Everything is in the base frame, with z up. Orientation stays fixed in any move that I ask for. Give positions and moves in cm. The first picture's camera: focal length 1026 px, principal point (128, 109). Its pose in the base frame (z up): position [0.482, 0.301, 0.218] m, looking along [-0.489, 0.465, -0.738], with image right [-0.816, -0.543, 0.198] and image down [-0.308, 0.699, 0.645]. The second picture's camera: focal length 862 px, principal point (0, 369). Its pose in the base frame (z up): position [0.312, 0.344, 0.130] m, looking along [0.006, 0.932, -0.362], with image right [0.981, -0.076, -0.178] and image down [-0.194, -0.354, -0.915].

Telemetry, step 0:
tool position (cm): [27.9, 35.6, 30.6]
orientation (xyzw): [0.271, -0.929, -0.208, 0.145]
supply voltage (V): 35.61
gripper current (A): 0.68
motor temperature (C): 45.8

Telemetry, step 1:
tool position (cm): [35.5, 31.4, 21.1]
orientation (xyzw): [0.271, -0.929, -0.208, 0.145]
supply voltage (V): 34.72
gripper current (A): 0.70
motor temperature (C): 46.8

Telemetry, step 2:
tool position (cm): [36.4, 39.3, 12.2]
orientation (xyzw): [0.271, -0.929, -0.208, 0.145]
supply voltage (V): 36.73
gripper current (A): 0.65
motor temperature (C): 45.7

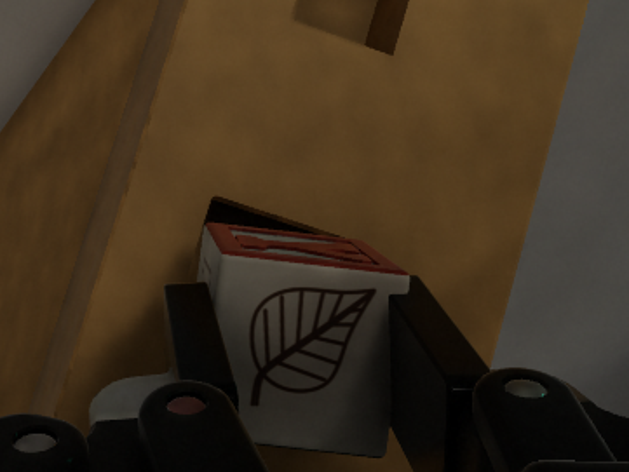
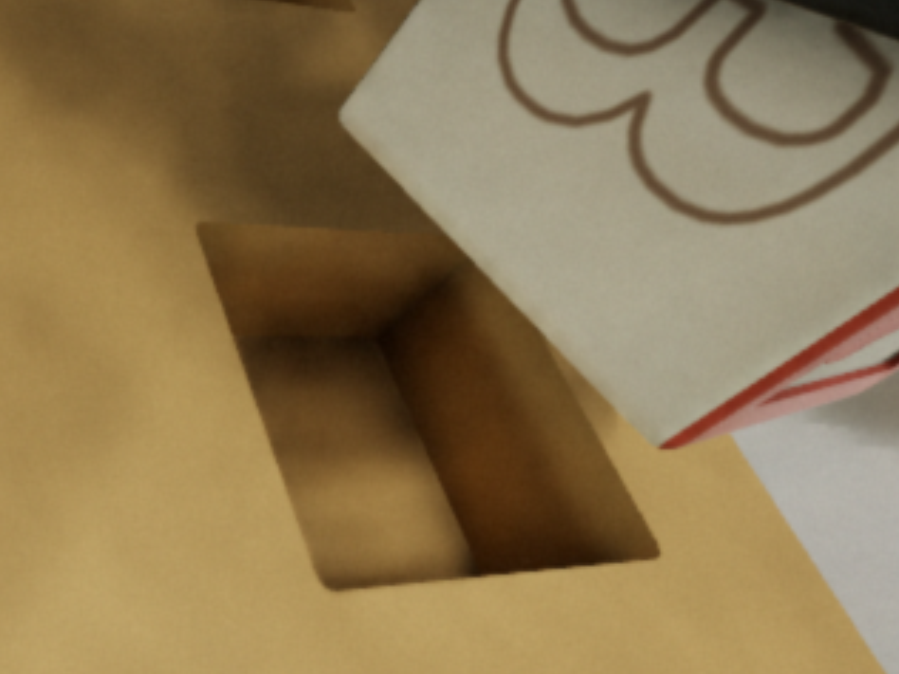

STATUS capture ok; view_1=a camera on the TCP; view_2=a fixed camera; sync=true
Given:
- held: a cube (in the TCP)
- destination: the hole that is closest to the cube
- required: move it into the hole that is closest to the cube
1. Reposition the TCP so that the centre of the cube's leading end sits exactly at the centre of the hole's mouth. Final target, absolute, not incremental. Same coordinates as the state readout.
[35.6, 40.1, 11.1]

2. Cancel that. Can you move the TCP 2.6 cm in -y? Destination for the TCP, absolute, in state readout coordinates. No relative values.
[36.4, 36.7, 12.2]

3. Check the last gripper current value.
0.65 A

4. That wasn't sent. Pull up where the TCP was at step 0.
[27.9, 35.6, 30.6]
